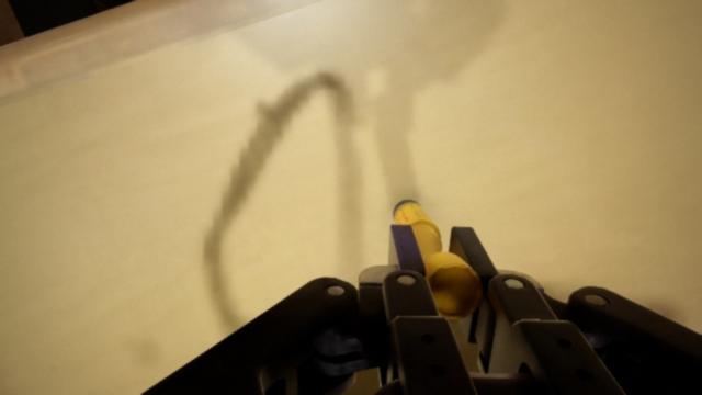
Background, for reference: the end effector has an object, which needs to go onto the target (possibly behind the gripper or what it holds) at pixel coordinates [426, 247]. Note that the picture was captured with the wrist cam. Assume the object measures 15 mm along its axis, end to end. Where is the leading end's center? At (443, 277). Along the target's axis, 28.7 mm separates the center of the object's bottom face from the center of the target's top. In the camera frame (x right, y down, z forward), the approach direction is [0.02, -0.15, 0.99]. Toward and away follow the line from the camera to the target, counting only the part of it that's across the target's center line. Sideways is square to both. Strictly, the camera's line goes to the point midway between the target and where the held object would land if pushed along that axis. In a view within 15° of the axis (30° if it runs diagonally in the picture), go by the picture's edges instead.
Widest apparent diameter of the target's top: 33 px
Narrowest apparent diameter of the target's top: 31 px
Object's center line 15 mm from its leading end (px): (454, 291)
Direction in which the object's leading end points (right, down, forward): [-0.01, -0.09, 1.00]
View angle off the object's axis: 18°
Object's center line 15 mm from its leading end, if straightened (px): (452, 294)
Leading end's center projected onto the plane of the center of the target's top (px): (429, 252)
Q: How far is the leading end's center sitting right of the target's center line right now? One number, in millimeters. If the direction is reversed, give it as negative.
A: 0
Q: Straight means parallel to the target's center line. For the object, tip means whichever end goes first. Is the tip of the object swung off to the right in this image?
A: No.
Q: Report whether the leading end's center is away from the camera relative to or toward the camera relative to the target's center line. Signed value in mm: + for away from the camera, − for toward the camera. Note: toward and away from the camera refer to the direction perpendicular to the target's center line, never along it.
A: +2
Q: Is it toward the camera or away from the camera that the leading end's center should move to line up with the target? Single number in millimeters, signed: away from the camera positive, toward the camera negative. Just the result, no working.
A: -2
